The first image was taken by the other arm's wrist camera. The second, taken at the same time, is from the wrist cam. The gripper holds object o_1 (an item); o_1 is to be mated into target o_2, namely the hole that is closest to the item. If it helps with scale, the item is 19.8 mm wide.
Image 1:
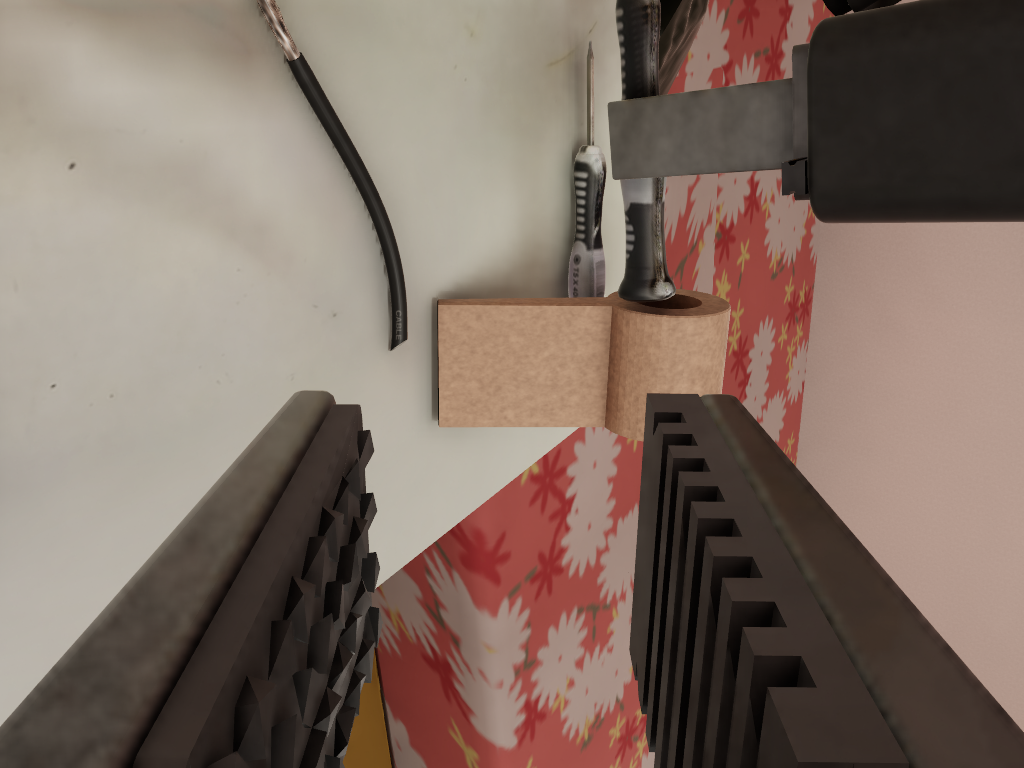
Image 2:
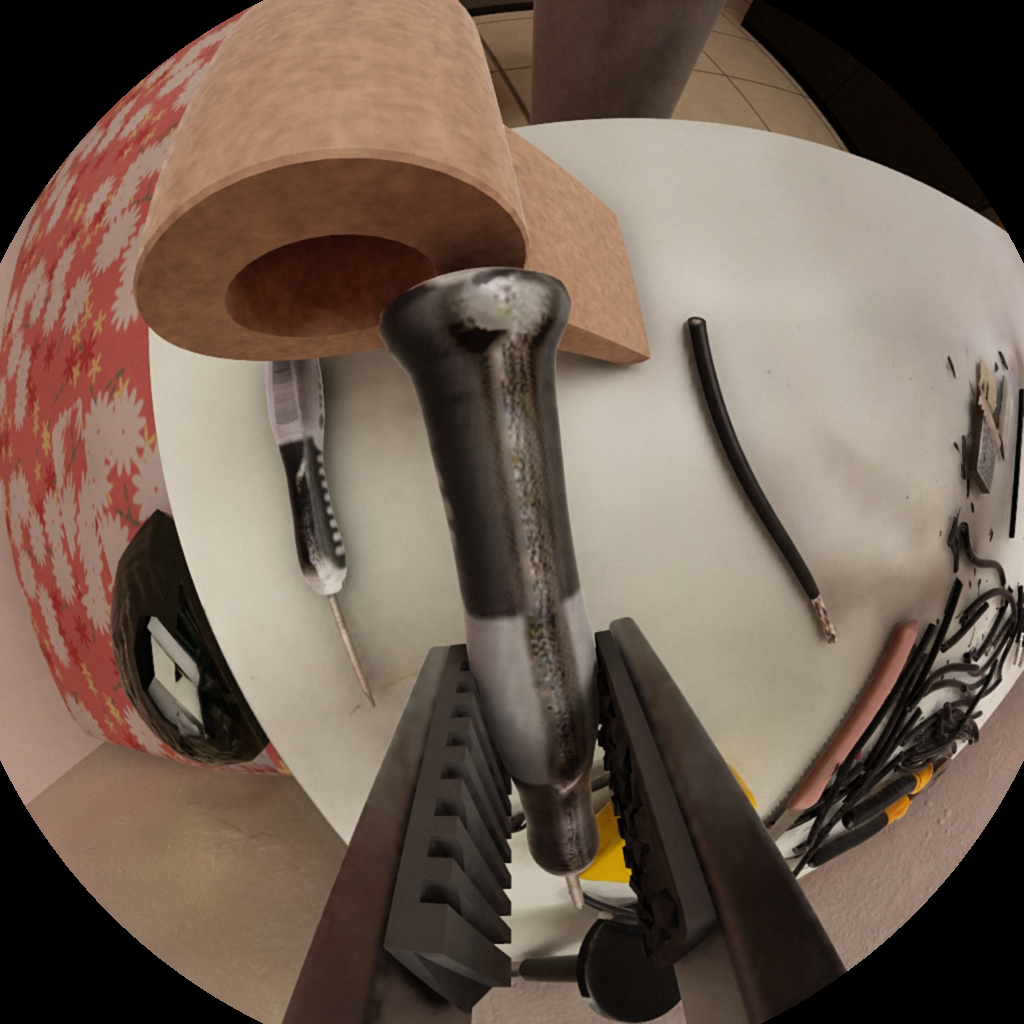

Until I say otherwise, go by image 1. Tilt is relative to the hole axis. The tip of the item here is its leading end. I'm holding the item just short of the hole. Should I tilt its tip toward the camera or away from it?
Away from the camera.
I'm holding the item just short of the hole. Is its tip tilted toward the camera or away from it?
Toward the camera.
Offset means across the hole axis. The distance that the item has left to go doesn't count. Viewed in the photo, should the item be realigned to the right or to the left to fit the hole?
Right
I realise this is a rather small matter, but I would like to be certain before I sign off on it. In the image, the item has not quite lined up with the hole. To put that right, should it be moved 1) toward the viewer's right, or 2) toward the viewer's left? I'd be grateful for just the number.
1
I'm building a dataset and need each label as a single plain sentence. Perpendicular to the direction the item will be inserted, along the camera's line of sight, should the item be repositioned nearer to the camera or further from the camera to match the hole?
It should be repositioned further from the camera.
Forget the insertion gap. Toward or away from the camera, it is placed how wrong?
Too much toward the camera
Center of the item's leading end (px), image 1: [647, 298]
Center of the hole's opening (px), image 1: [667, 300]
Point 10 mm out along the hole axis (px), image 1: [670, 273]
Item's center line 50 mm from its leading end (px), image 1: [641, 146]
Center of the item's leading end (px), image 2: [471, 294]
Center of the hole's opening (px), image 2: [331, 296]
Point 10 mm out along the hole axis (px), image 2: [336, 379]
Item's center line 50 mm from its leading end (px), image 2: [541, 703]
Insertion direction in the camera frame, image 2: [-0.14, -0.98, -0.13]
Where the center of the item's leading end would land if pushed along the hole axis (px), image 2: [467, 266]
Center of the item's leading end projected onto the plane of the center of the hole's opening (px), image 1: [646, 308]
